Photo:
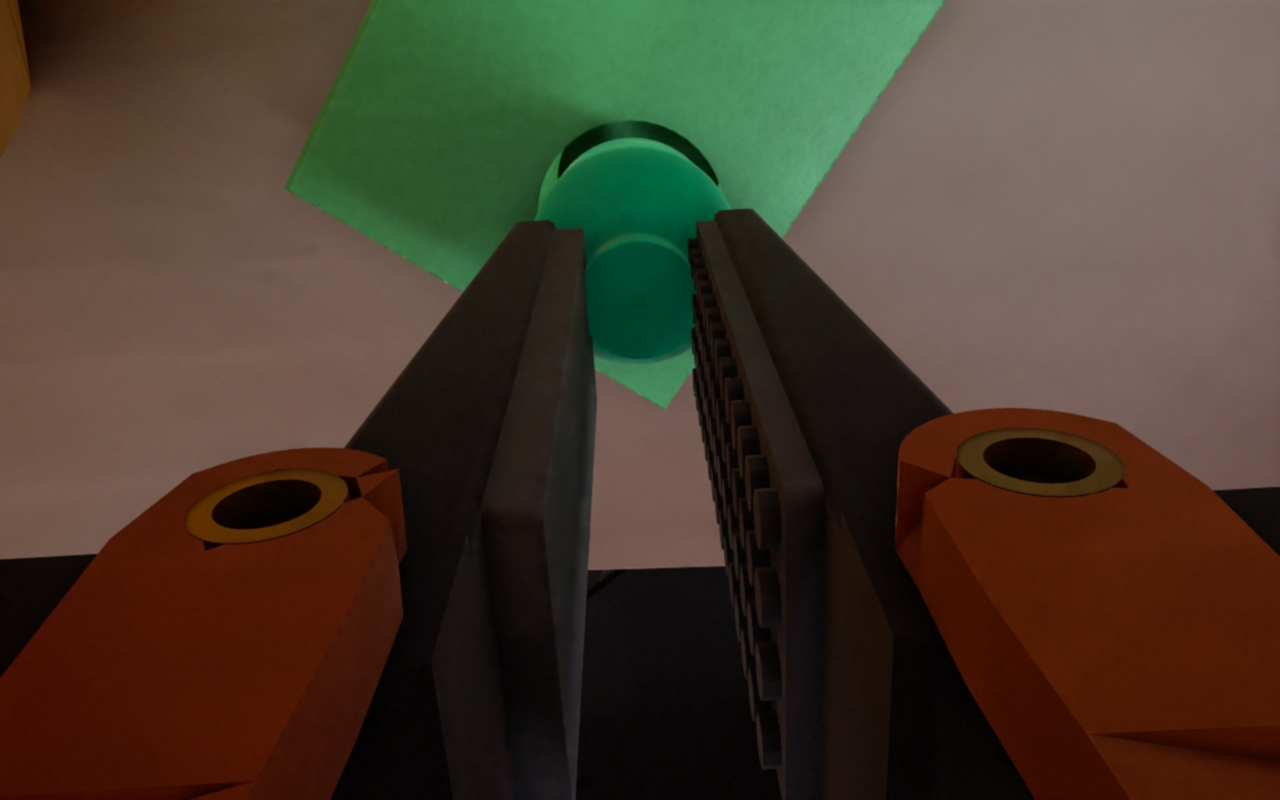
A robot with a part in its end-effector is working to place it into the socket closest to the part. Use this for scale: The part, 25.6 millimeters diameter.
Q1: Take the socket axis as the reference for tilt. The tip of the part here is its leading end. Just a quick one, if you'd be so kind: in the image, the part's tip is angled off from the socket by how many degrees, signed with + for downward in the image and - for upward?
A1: +2°
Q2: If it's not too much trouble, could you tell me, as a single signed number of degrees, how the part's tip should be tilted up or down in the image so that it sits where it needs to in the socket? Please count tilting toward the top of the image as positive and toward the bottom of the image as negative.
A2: +2°
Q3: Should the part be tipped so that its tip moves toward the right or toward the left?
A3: Its tip should move toward the right.
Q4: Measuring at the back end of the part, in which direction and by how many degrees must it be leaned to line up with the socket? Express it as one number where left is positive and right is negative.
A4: +4°
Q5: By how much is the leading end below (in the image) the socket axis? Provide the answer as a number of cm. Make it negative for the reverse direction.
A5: 0.05
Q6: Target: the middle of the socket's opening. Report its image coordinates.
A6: [630, 216]
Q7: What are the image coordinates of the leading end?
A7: [632, 223]
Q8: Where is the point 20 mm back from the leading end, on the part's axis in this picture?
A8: [635, 255]
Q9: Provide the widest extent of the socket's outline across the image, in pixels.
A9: 187 px
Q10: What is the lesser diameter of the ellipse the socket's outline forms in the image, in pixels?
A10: 183 px
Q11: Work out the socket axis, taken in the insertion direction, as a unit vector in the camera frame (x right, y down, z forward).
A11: [0.04, -0.39, 0.92]
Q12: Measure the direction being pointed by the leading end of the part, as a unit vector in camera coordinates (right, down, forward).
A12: [-0.03, -0.36, 0.93]
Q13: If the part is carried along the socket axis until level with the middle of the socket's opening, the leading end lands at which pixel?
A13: [633, 219]
